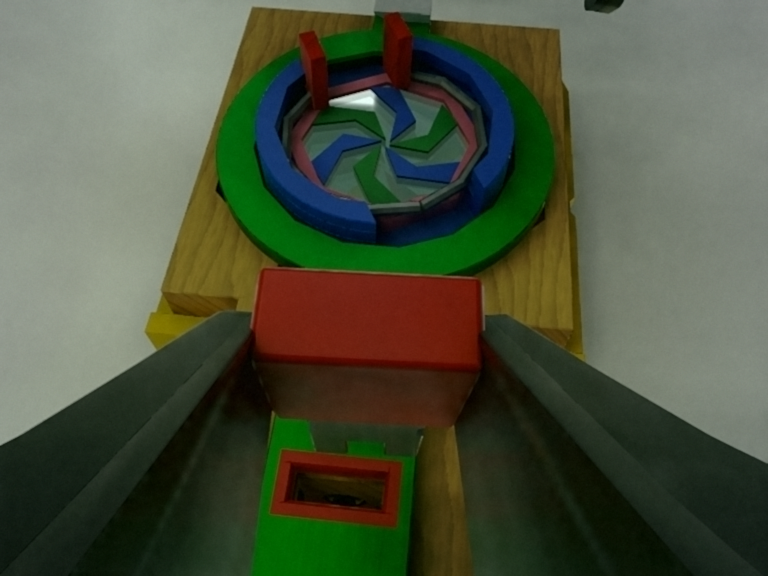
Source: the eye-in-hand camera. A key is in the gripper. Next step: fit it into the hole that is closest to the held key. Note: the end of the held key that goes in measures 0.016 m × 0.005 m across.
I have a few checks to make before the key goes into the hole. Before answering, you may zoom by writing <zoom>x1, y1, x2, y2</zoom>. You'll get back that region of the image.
<zoom>310, 216, 670, 576</zoom>
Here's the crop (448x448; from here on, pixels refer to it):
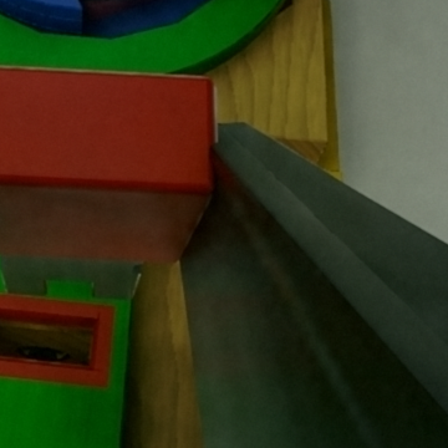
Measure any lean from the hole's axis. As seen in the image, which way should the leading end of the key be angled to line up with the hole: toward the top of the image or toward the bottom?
bottom
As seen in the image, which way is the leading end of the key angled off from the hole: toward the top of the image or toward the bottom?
top
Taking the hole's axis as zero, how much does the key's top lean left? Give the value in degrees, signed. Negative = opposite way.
-1
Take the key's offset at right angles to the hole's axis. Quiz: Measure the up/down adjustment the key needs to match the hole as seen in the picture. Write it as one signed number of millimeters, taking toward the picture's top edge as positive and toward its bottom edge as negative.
-3 mm
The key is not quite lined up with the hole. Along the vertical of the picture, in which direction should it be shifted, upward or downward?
Downward
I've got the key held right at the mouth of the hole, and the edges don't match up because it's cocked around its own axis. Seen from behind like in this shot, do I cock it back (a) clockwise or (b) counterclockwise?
a
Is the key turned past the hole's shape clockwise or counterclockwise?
counterclockwise
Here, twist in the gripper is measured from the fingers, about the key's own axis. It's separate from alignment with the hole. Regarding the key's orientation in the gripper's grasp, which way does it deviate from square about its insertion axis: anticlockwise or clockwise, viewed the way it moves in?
Clockwise
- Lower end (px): (70, 284)
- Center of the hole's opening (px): (34, 337)
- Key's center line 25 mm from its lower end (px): (71, 228)
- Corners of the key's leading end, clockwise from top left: (16, 269), (125, 274), (124, 300), (14, 294)
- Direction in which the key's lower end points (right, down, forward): [-0.03, 0.44, 0.90]
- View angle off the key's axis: 13 degrees
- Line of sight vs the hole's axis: 14 degrees
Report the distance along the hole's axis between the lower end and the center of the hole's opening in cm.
Unclear from nearly end-on: about 1.1 to 2.5 cm. A look from the side would settle it.
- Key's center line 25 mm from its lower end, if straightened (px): (66, 211)
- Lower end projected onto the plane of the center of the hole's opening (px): (72, 318)
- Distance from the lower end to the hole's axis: 0.6 cm
